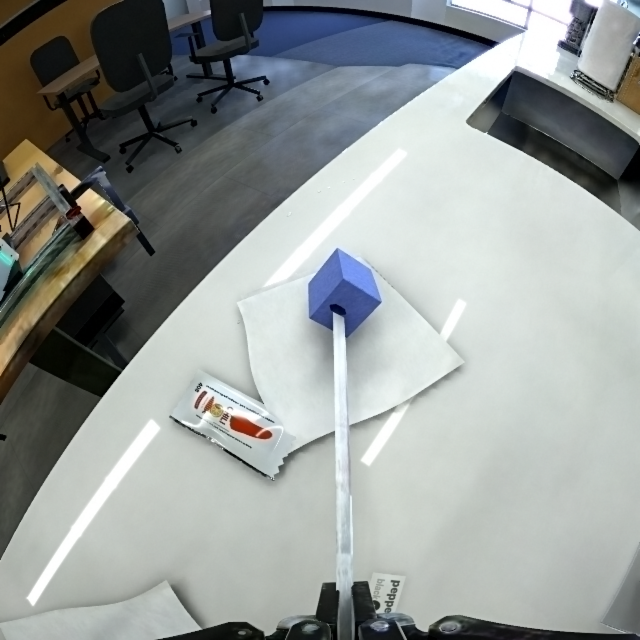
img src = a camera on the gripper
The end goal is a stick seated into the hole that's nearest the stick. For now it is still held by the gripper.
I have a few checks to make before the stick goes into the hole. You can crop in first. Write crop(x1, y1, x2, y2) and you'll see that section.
crop(280, 280, 380, 380)
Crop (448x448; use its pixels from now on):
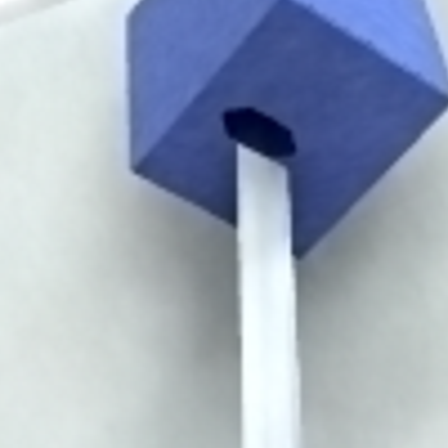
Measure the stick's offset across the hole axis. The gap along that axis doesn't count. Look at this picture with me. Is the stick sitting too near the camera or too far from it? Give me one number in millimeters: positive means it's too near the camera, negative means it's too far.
-2 mm
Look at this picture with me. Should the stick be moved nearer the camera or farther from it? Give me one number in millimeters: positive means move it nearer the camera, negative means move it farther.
+2 mm
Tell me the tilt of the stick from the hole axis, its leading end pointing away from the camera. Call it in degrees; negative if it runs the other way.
-7
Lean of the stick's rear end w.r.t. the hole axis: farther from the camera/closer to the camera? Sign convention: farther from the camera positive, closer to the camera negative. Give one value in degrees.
7
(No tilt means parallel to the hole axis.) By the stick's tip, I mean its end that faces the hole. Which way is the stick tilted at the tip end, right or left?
Right
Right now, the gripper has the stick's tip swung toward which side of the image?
Right
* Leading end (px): (262, 156)
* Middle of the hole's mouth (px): (259, 133)
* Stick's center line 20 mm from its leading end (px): (266, 268)
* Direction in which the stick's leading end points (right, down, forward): [0.01, -0.72, 0.70]
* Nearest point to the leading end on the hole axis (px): (261, 143)
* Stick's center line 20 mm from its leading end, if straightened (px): (275, 253)
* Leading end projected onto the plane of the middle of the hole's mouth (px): (260, 146)
